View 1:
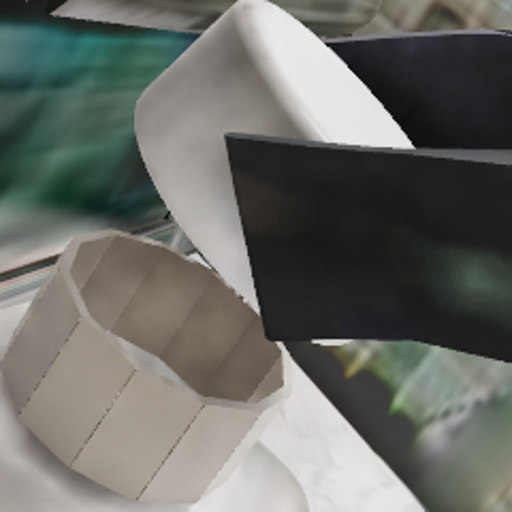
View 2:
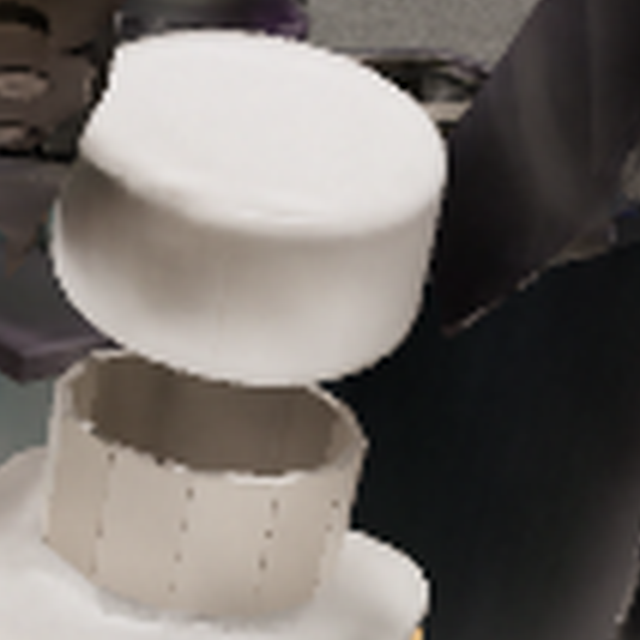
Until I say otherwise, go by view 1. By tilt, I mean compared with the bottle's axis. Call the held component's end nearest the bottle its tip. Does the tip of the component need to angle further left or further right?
Further right
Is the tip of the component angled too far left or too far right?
Too far left
